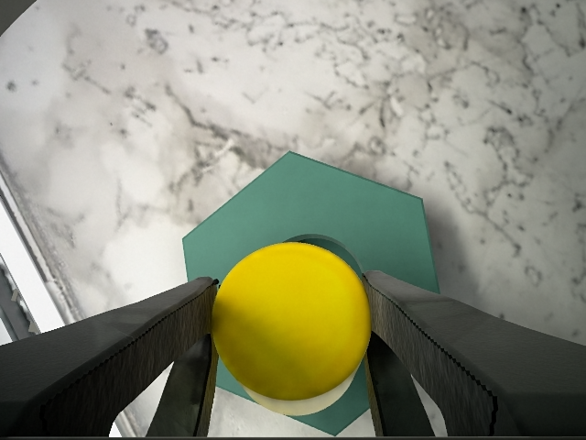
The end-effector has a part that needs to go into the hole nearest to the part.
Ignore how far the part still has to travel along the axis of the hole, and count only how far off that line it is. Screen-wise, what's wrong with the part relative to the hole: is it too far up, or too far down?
It's too far down on the screen.

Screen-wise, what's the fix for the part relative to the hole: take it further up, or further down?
Take it further up on the screen.

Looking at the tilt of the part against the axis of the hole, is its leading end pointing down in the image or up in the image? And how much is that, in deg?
down, 20 deg

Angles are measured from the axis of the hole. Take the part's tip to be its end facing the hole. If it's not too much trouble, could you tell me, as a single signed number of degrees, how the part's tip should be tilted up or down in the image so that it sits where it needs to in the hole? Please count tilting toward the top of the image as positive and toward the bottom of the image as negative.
+20°

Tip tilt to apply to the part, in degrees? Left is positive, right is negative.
-3°

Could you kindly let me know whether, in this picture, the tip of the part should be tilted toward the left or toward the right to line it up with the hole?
The tip should be tilted toward the right.

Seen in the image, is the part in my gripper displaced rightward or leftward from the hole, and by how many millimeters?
Leftward, 2.7 mm

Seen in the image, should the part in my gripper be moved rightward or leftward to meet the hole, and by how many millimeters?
Rightward, 2.7 mm

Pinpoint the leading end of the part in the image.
[295, 349]

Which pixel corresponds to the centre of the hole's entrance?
[311, 289]

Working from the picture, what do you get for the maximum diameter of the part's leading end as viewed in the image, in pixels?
127 px

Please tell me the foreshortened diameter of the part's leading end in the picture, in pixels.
125 px

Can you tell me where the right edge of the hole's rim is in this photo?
[367, 289]

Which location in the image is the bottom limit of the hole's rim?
[311, 345]

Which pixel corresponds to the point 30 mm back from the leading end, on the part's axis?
[291, 316]

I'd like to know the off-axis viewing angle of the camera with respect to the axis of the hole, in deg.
3 deg

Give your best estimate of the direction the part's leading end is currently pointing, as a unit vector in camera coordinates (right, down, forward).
[0.03, 0.43, 0.90]

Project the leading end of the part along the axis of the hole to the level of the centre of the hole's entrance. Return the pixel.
[302, 337]
